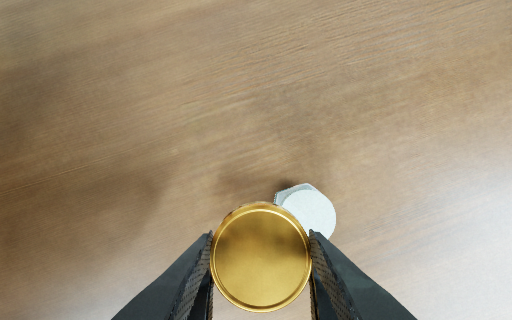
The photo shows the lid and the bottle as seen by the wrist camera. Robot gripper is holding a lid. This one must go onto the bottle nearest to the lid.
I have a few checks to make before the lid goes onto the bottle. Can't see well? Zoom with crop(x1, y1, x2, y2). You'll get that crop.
crop(150, 90, 380, 320)
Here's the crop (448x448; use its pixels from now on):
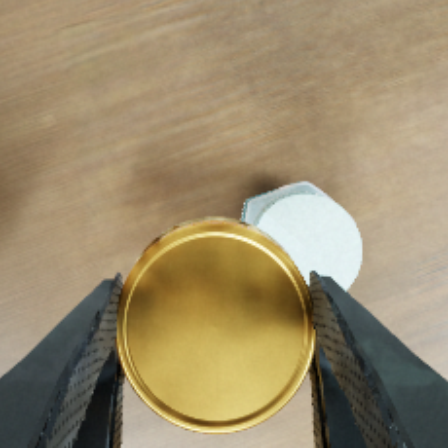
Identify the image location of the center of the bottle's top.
(307, 249)
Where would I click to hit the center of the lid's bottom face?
(214, 311)
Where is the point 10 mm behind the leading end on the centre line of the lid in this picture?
(215, 324)
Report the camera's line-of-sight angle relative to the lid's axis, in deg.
14°
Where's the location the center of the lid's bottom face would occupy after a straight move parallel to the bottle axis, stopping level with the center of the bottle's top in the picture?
(215, 274)
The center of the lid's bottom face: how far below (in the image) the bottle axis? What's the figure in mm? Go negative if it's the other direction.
7.9
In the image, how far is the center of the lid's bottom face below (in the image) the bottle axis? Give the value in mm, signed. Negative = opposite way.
7.9
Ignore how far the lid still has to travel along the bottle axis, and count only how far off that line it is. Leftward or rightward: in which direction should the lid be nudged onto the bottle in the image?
Rightward
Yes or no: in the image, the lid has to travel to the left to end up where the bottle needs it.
No
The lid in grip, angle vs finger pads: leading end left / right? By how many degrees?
0°
